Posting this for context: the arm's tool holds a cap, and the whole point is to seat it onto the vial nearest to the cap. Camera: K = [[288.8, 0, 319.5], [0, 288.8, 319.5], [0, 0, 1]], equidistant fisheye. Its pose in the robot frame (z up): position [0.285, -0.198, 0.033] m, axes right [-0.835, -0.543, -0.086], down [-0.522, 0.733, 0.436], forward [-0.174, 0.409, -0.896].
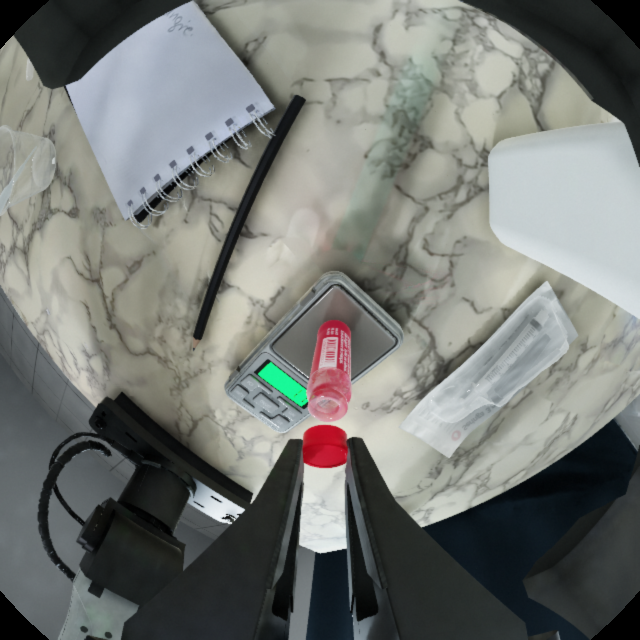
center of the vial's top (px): [327, 409]
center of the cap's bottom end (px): [325, 436]
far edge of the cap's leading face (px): [323, 447]
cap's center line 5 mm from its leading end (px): [325, 448]
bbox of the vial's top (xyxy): [307, 394, 347, 422]
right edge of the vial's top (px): [347, 410]
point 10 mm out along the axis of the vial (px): [325, 427]
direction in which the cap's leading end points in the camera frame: [0.02, -0.56, 0.83]
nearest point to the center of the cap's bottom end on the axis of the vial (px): [325, 430]
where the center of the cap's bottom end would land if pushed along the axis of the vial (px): [327, 415]

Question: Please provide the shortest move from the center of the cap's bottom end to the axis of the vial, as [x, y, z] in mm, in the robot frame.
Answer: [1.7, -2.7, 0.0]

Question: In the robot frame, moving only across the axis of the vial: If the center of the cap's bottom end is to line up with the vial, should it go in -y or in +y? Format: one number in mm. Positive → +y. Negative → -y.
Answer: -3

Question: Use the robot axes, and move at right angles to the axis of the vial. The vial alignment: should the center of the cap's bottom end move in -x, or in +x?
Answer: +x

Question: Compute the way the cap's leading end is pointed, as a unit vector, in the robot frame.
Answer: [0.13, -0.09, -0.99]

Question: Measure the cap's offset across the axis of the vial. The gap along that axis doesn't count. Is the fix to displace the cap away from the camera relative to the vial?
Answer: No

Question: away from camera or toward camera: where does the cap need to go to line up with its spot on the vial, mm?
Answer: toward camera, 3 mm

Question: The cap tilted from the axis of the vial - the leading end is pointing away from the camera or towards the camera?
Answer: towards
